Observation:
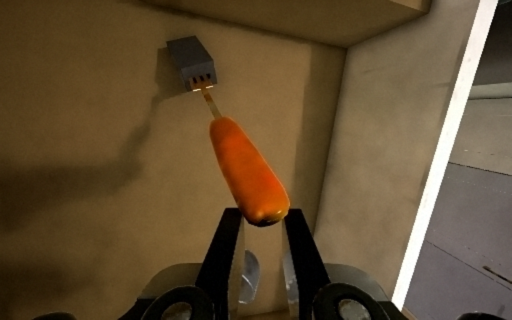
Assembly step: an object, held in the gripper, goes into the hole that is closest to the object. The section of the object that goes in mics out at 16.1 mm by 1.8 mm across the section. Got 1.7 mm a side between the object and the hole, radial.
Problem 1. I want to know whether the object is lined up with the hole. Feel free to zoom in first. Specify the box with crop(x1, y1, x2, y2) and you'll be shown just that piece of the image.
crop(150, 10, 250, 110)
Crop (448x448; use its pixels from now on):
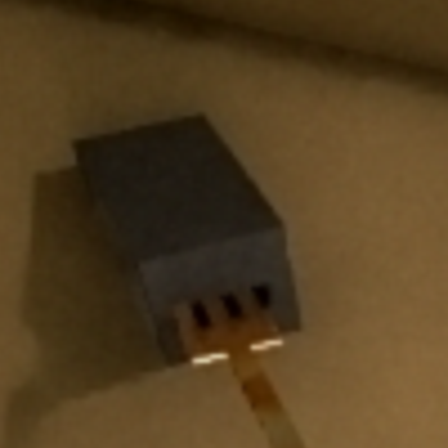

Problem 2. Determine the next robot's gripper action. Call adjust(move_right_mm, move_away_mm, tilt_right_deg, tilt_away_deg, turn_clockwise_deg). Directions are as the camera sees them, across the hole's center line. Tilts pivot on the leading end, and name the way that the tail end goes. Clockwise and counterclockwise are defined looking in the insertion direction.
adjust(1.6, 11.5, 0, 14, 0)
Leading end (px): [210, 298]
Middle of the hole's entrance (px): [225, 307]
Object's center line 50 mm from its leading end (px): [268, 402]
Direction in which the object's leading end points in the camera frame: [-0.38, -0.60, 0.70]
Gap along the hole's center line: 13 mm
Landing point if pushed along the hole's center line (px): [190, 265]
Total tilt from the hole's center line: 14 degrees
